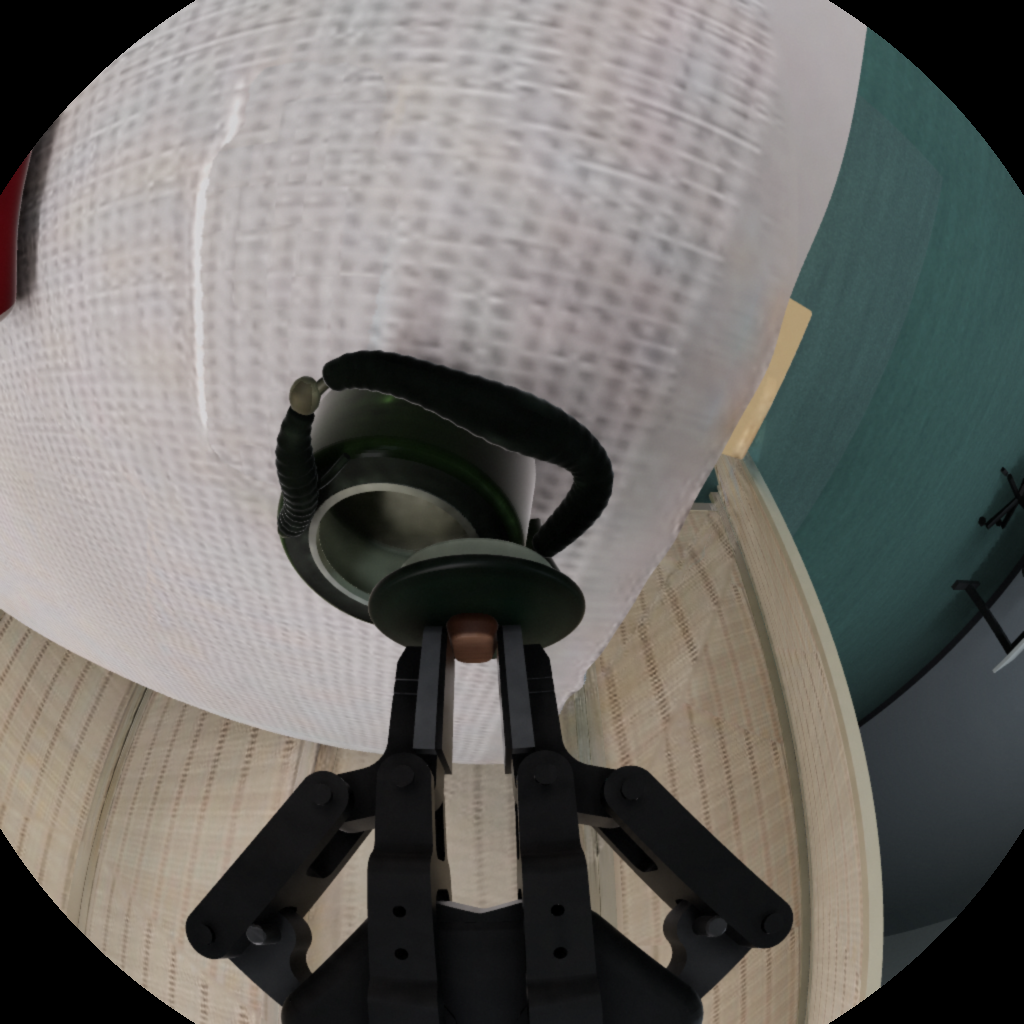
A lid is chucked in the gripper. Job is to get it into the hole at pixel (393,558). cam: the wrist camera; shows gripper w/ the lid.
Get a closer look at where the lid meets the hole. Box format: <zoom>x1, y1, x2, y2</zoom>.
<zoom>260, 290, 790, 820</zoom>
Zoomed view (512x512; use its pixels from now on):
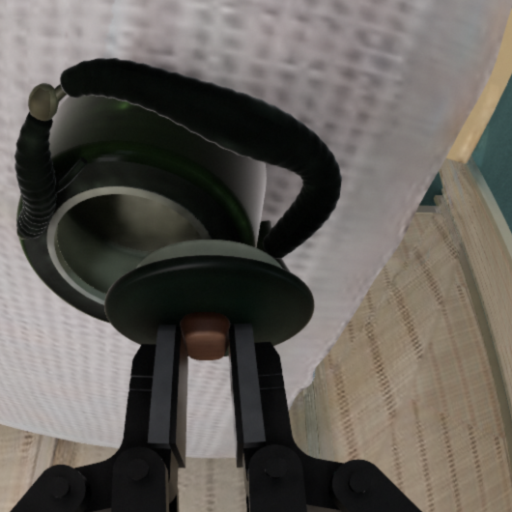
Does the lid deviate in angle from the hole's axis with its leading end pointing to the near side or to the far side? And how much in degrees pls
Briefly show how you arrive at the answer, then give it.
If it were straight, the lid would be seen about 48° from end-on
It's seen about 59° from end-on
Its tail end leans 59 - 48 = 11° to the far side, so its leading end points to the near side
So: 11 deg to the near side
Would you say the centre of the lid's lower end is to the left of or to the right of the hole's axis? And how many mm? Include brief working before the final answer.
Leading end at [209, 283], hole at [129, 259]
Gap along the axis ≈ 11.5 mm
Pushed straight in, it lands at [210, 257]
Its miss has a component of 80.0 px right
Scale that way ≈ 2.99 px/mm
Offset = 80.0 / 2.99 = 26.8 mm
So: 26.8 mm right
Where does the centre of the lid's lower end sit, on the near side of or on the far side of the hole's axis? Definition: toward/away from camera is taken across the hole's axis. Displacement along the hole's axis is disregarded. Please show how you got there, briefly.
Leading end at [209, 283], hole at [129, 259]
Gap along the axis ≈ 11.5 mm
Pushed straight in, it lands at [210, 257]
Its miss has a component of 14.3 px to the near side
Scale that way ≈ 2.11 px/mm
Offset = 14.3 / 2.11 = 6.8 mm
So: near side
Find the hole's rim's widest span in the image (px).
157
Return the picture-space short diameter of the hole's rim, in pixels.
110
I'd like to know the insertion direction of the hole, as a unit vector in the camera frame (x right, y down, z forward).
[-0.03, -0.62, 0.78]
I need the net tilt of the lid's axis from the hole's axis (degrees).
11
